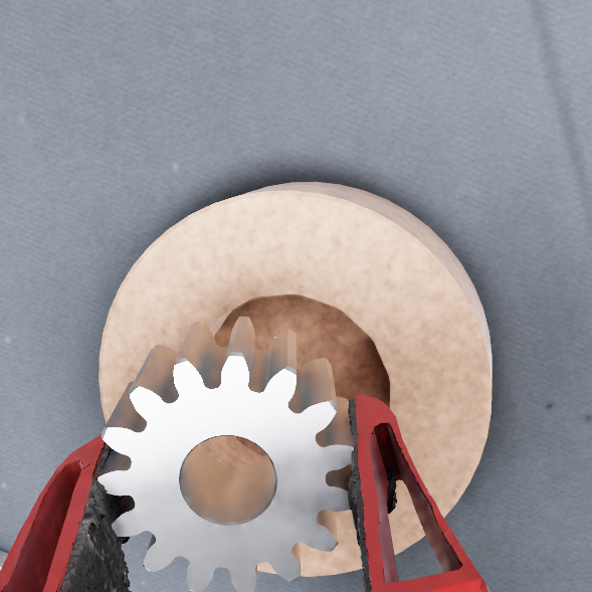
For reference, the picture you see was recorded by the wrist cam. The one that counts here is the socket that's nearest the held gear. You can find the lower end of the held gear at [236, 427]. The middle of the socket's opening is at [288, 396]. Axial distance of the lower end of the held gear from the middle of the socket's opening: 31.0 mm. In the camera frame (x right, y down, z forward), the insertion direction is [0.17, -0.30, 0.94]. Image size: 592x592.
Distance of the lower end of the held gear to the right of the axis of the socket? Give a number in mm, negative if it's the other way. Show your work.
Leading end at [236, 427], socket at [288, 396]
Gap along the axis ≈ 31.0 mm
Pushed straight in, it lands at [272, 383]
Its miss has a component of 15.0 px to the left
Scale that way ≈ 4.53 px/mm
Offset = 15.0 / 4.53 = 3.3 mm
So: -3.3

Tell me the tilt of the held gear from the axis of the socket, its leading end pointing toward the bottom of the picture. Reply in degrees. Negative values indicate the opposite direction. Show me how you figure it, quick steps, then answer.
Leading end at [236, 427]
20 mm back along its center line: [230, 468]
If it were straight, that would be at [206, 464]
The difference has a component of 2.7 px toward the bottom of the picture
At about 5.67 px/mm, that's 2.7 / 5.67 = 0.5 mm
Its tail end leans asin(0.5 / 20) = 1° that way, so its leading end points toward the top of the picture
So: -1

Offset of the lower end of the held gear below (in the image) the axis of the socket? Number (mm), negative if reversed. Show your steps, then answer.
Leading end at [236, 427], socket at [288, 396]
Gap along the axis ≈ 31.0 mm
Pushed straight in, it lands at [272, 383]
Its miss has a component of 12.3 px toward the top of the picture
Scale that way ≈ 4.45 px/mm
Offset = 12.3 / 4.45 = 2.8 mm
So: -2.8

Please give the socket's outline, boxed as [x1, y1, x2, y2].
[188, 294, 389, 491]

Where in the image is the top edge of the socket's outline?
[287, 293]

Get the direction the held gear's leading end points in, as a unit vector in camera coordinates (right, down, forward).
[-0.03, -0.33, 0.94]

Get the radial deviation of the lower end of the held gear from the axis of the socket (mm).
4.3
